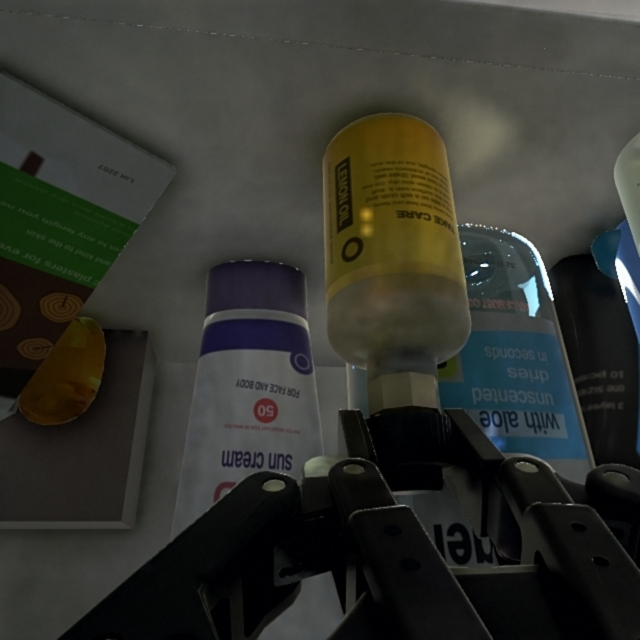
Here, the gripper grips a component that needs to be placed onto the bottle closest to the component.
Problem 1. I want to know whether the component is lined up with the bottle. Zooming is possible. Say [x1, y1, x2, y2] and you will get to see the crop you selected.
[340, 370, 480, 510]
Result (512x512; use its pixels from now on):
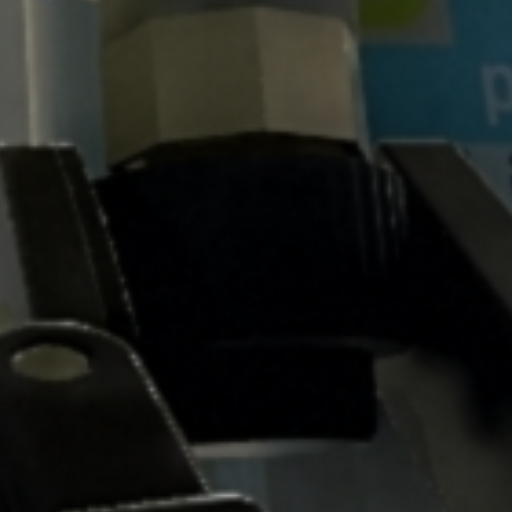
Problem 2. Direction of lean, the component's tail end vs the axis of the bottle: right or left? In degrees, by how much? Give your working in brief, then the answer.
Leading end at [233, 188]
20 mm back along its center line: [256, 441]
If it were straight, that would be at [255, 440]
The difference has a component of 1.2 px right
At about 12.87 px/mm, that's 1.2 / 12.87 = 0.1 mm
Its tail end leans asin(0.1 / 20) = 0° that way
=> 0 degrees
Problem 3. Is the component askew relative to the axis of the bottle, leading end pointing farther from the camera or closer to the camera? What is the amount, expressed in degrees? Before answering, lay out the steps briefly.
Leading end at [233, 188]
20 mm back along its center line: [256, 441]
If it were straight, that would be at [255, 440]
The difference has a component of 1.9 px farther from the camera
At about 1.68 px/mm, that's 1.9 / 1.68 = 1.1 mm
Its tail end leans asin(1.1 / 20) = 3° that way, so its leading end points closer to the camera
=> Closer, 3 degrees
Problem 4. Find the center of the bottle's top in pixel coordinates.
[239, 167]
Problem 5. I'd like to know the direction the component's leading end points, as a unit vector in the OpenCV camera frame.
[-0.03, -0.92, 0.38]
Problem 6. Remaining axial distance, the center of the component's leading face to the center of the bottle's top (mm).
1.8 mm
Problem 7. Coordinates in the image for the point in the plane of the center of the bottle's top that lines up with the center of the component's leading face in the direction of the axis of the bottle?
[231, 167]
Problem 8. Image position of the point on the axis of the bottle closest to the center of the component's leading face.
[241, 188]
